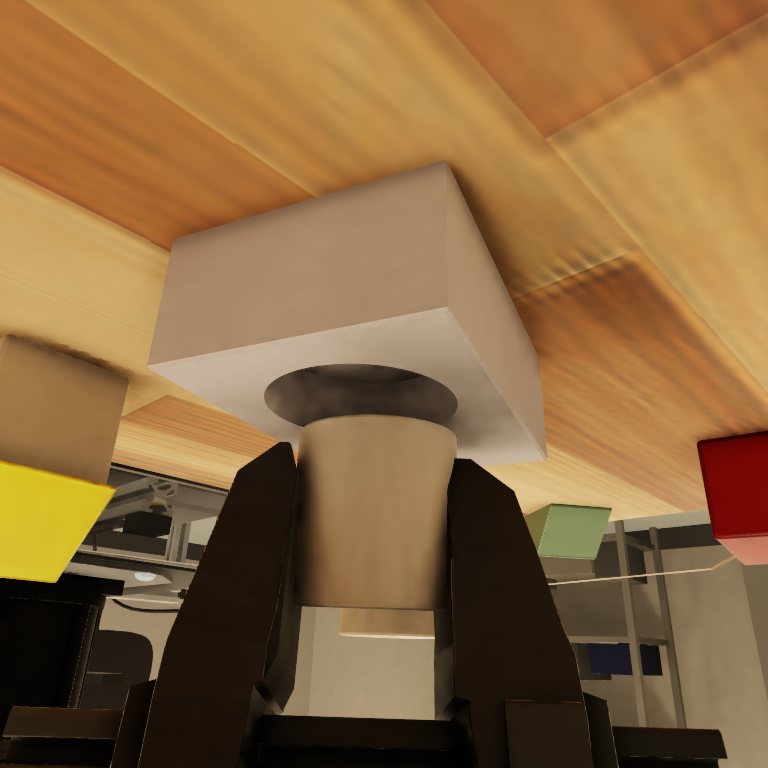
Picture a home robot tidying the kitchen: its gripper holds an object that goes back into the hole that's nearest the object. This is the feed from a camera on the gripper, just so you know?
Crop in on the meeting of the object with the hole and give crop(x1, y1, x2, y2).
crop(100, 240, 540, 680)
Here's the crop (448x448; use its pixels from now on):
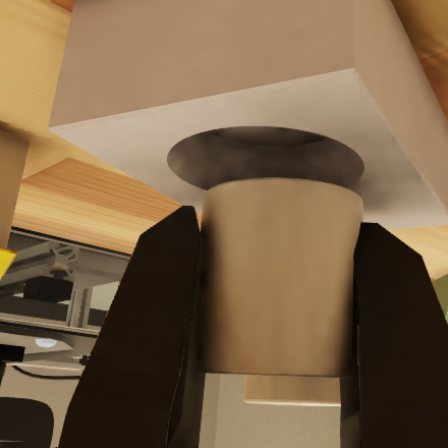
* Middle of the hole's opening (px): [265, 168]
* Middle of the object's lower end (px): [283, 199]
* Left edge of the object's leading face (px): [203, 196]
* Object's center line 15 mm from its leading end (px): [280, 285]
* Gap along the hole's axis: 2.2 mm
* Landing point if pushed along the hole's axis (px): [283, 188]
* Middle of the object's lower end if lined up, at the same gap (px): [265, 181]
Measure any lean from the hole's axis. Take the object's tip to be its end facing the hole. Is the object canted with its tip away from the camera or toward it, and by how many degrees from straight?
Tip toward the camera, 4.0°
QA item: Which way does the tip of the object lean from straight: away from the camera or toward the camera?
The tip leans 4.0° toward the camera.
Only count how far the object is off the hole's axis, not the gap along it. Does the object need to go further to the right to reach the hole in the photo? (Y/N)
N
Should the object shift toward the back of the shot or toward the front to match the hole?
Toward the front
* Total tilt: 4.0°
